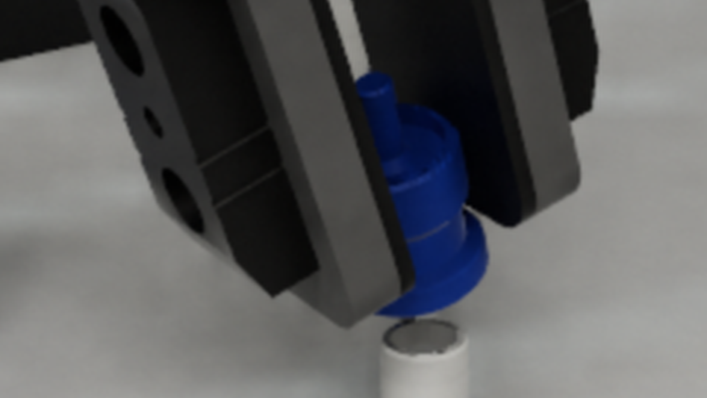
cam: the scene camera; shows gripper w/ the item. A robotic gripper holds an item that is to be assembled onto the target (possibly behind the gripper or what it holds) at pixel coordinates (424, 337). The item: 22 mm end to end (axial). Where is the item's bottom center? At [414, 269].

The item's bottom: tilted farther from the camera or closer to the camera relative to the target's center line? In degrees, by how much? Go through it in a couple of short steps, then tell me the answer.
If it were straight, the item would be seen about 65° from end-on
It's seen about 51° from end-on
Its top leans 65 - 51 = 14° closer to the camera, so its bottom points farther from the camera
So: Farther, 14°
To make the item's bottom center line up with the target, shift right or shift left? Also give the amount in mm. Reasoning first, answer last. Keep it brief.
Bottom at [414, 269], target at [424, 337]
Gap along the axis ≈ 6.1 mm
Pushed straight on, it lands at [415, 328]
Its miss has a component of 8.4 px left
Scale that way ≈ 10.65 px/mm
Offset = 8.4 / 10.65 = 0.8 mm
So: Right, 0.8 mm
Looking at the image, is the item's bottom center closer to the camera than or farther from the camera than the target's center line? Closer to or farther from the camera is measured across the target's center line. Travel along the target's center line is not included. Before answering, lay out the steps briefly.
Bottom at [414, 269], target at [424, 337]
Gap along the axis ≈ 6.1 mm
Pushed straight on, it lands at [415, 328]
Its miss has a component of 9.5 px farther from the camera
Scale that way ≈ 4.81 px/mm
Offset = 9.5 / 4.81 = 2.0 mm
So: Farther
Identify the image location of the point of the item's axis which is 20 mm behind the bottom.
[375, 96]
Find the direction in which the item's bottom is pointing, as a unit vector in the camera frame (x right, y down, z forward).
[0.19, 0.77, 0.61]
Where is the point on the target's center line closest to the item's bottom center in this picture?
[422, 278]
